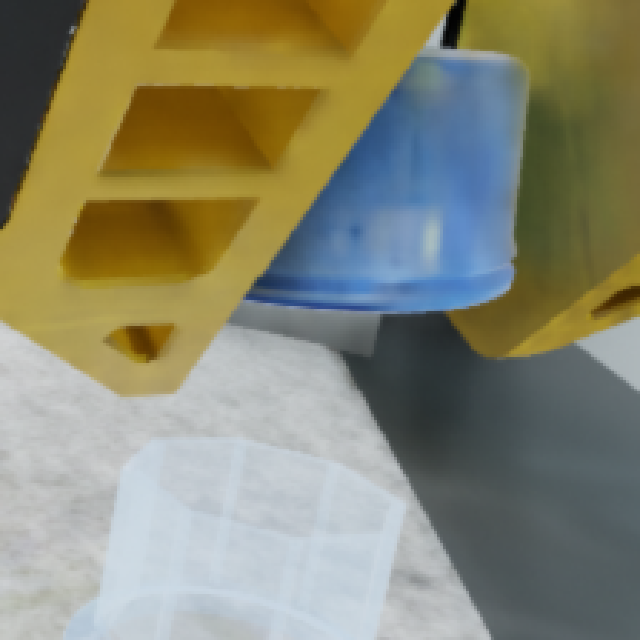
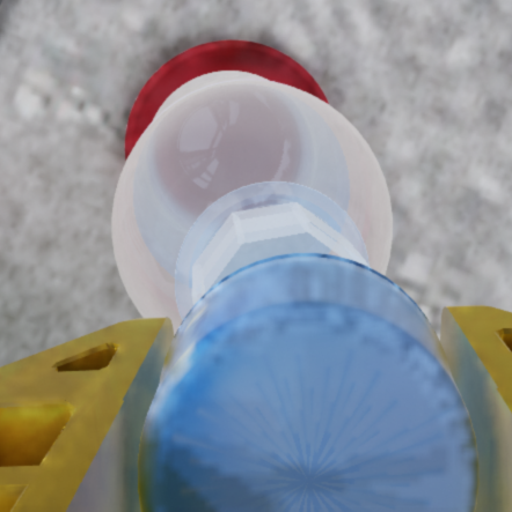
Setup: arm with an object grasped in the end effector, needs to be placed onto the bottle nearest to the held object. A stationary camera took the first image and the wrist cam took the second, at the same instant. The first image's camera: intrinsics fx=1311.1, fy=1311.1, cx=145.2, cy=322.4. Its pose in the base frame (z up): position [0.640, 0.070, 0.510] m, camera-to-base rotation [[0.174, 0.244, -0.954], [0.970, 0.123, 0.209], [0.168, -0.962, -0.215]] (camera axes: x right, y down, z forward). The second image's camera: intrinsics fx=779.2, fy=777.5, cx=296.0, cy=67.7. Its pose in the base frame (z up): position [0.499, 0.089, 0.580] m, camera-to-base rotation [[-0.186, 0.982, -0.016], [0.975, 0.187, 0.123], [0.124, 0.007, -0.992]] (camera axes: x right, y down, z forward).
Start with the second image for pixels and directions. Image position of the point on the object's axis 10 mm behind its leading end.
[307, 434]

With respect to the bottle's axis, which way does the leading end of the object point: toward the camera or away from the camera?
Away

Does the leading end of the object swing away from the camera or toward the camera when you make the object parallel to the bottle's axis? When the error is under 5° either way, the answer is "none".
none

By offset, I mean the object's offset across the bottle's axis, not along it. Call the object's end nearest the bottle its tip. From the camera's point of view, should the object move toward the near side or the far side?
Toward the near side.

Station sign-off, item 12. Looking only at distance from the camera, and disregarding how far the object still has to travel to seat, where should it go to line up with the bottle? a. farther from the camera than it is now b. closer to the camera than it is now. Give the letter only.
b

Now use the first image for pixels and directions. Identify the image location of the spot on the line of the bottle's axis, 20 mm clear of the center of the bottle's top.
[309, 273]

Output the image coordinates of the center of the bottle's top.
[267, 485]

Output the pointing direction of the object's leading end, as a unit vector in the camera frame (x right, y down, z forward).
[-0.05, 0.97, 0.25]

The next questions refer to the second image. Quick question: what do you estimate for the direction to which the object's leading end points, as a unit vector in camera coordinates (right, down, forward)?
[0.00, 0.01, 1.00]

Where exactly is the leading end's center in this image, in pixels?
[305, 393]

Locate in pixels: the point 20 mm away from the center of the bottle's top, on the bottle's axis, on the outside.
[305, 373]

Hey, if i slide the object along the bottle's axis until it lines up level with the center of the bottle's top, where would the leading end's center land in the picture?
[285, 330]

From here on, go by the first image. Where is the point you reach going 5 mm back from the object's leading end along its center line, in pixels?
[325, 212]

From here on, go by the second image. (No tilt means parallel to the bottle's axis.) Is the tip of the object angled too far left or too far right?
Too far right

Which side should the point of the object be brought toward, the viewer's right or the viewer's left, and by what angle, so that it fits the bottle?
The viewer's left, 6.5°

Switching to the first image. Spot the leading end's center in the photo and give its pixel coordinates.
[320, 269]

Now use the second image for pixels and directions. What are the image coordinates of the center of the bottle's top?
[286, 316]

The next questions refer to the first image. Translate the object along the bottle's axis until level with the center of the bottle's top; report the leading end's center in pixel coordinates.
[275, 493]

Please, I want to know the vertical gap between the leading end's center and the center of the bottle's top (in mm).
21

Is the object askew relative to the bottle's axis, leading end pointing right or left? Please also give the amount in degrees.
6.5° right

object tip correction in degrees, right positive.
-6.5

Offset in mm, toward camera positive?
2 mm

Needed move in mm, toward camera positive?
-2 mm
